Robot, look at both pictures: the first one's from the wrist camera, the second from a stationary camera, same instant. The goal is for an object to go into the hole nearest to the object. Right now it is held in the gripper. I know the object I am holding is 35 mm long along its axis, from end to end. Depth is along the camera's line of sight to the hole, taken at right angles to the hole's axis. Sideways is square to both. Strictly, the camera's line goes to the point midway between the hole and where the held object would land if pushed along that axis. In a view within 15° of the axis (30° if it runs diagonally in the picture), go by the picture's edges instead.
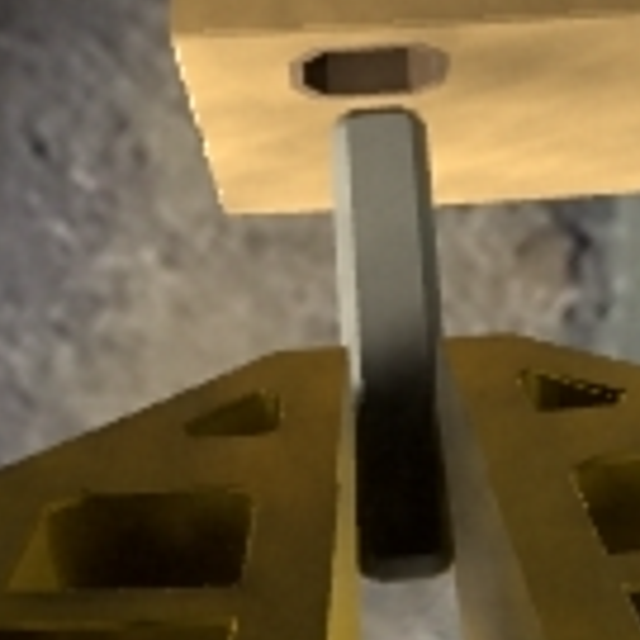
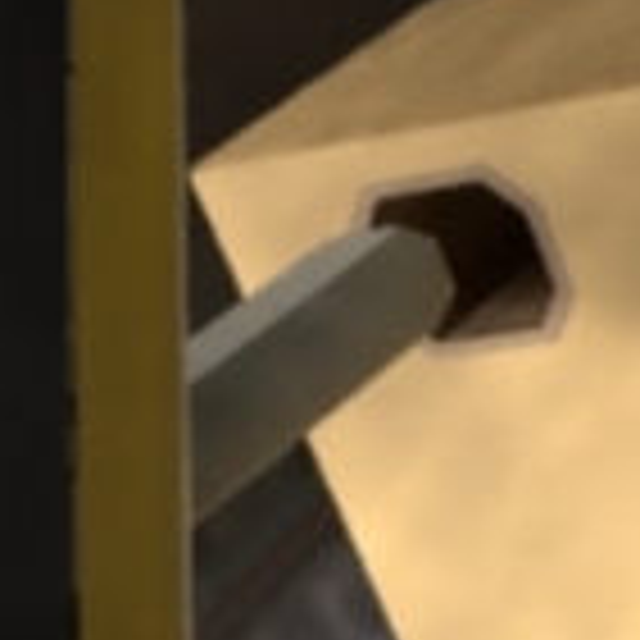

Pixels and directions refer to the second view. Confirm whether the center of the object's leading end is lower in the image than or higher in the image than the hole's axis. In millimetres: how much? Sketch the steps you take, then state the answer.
Leading end at [401, 268], hole at [459, 263]
Gap along the axis ≈ 4.4 mm
Pushed straight in, it lands at [450, 227]
Its miss has a component of 33.3 px up in the image
Scale that way ≈ 20.13 px/mm
Offset = 33.3 / 20.13 = 1.7 mm
So: Higher, 1.7 mm
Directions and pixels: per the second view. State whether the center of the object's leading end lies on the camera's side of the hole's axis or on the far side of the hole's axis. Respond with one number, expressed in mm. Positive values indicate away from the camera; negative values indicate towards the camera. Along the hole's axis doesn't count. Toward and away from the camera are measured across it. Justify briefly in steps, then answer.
The second view: leading end at [401, 268], hole at [459, 263]
The first view: leading end at [376, 114], hole at [369, 72]
Let g be the gap along the axis, d the offset away from the second view's camera, and s the offset downward in the second view
s ≈ -1.7 mm
In the second view it looks 2.2 mm out along the axis: 0.69 g + 0.72 d + 0.01 s = 2.2
In the first view it looks 0.4 mm across the axis (right is positive): -0.92 d + 0.39 s = 0.4
Solving: g = 4.4 mm, d = -1.2 mm
So: -1.2
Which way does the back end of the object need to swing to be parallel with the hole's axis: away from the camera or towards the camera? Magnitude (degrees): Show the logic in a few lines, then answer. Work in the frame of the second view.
If it were straight, the object would be seen about 45° from end-on
It's seen about 43° from end-on
Its back end leans 45 - 43 = 2° towards the camera, so its leading end points away from the camera
So: Away, 2°
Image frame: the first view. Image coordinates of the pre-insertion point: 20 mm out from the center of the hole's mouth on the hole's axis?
[381, 320]
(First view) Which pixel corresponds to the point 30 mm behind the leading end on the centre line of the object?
[402, 508]
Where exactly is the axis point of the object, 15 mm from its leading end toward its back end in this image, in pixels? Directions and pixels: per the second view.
[212, 413]
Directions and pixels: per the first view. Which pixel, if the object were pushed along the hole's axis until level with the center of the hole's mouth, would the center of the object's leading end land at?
[374, 61]
